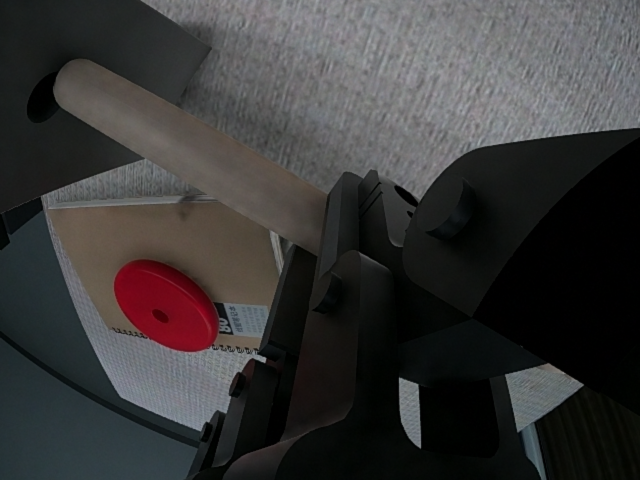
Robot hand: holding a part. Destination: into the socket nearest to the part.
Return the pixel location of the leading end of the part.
(66, 78)
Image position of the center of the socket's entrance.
(48, 97)
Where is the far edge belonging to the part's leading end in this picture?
(75, 86)
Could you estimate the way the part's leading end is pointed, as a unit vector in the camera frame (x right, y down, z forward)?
[-0.85, -0.47, -0.22]
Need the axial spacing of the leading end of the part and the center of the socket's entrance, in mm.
2
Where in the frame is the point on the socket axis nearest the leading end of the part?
(51, 100)
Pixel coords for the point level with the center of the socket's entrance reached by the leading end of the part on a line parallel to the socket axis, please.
(63, 76)
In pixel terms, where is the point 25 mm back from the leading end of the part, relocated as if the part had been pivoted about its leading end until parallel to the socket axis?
(122, 119)
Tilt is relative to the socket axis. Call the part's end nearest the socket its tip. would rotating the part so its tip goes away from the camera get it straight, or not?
no
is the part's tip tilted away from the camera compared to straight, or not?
yes
